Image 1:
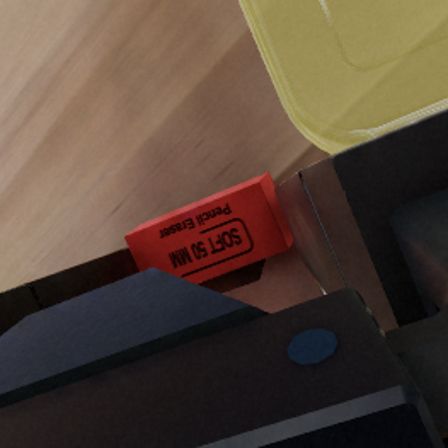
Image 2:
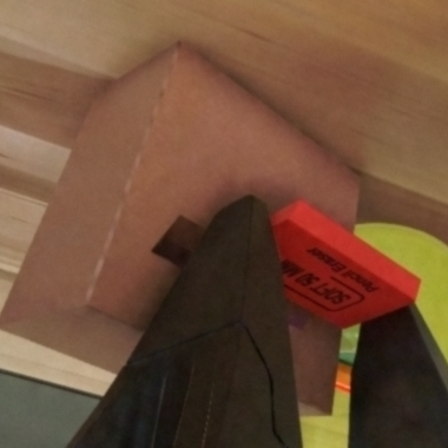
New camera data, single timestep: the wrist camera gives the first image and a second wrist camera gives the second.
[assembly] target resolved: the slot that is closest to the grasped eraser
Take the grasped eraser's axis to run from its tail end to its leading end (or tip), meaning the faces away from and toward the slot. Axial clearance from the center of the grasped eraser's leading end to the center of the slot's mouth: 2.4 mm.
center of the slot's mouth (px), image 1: x=192, y=292
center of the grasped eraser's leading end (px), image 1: x=224, y=268
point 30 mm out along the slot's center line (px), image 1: x=146, y=204
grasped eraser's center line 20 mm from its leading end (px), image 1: x=196, y=204
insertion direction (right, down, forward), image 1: [0.42, 0.87, 0.26]
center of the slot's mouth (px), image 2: x=244, y=275
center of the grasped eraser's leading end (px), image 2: x=289, y=285
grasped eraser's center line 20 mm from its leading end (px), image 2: x=361, y=252
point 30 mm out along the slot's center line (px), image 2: x=354, y=250
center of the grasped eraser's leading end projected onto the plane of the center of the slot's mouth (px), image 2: x=282, y=286
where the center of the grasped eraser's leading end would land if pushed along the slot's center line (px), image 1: x=228, y=275
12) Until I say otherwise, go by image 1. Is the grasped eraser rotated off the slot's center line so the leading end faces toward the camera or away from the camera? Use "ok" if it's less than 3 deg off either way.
toward
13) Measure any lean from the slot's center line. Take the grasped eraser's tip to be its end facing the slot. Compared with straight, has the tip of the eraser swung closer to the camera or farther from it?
closer
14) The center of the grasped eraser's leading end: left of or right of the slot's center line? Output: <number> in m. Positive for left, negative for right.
-0.0113
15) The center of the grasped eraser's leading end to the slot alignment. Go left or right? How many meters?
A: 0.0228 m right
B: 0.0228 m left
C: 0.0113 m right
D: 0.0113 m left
D
